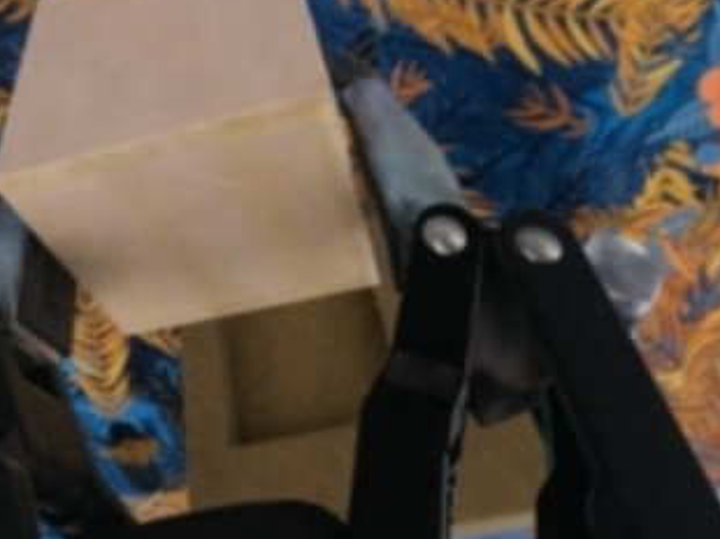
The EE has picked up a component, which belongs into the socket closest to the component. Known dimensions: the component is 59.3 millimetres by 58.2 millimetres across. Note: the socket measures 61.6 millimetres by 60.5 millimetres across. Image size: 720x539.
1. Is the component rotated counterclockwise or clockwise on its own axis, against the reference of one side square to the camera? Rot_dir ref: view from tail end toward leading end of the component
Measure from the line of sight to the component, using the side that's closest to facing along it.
Clockwise
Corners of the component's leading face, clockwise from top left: (133,152), (327,102), (380,285), (125,337)
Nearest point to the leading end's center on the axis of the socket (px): (230,190)
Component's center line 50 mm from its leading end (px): (170,68)
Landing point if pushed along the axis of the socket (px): (306,357)
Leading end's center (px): (236,207)
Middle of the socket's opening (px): (300,342)
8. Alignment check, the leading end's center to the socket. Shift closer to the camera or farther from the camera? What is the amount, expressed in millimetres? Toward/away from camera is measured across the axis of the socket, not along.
Farther, 5.9 mm
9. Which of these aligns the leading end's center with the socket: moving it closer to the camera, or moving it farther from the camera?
Farther
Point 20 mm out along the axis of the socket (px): (289,317)
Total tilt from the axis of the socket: 1 degree
